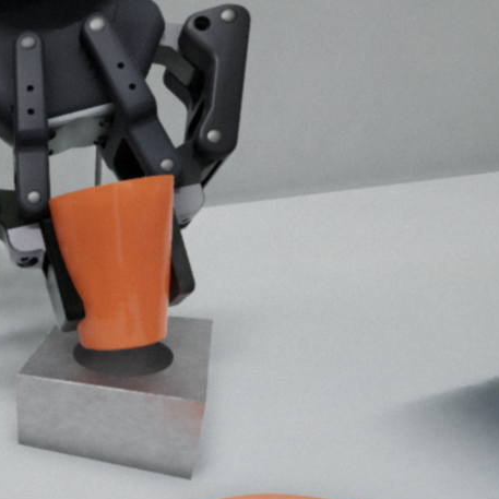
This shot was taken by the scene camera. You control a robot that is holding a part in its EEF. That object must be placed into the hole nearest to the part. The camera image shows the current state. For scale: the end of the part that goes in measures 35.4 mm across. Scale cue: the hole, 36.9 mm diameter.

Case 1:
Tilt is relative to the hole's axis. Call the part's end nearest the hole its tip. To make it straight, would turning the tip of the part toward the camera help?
No
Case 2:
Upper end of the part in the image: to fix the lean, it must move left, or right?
right
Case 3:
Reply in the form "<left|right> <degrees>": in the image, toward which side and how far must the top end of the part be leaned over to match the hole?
right 9
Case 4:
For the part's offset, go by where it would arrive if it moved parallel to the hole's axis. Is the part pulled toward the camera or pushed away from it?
pulled
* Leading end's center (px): [122, 340]
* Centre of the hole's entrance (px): [122, 353]
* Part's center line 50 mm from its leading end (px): [109, 197]
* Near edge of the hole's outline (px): [120, 376]
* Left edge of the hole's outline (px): [73, 350]
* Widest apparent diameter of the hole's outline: 101 px
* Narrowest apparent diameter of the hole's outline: 43 px
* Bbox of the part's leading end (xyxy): [80, 330, 166, 351]
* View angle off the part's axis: 78°
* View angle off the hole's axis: 64°
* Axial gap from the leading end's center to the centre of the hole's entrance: 6.7 mm
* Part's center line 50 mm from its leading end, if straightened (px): [134, 196]
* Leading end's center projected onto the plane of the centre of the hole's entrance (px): [121, 356]
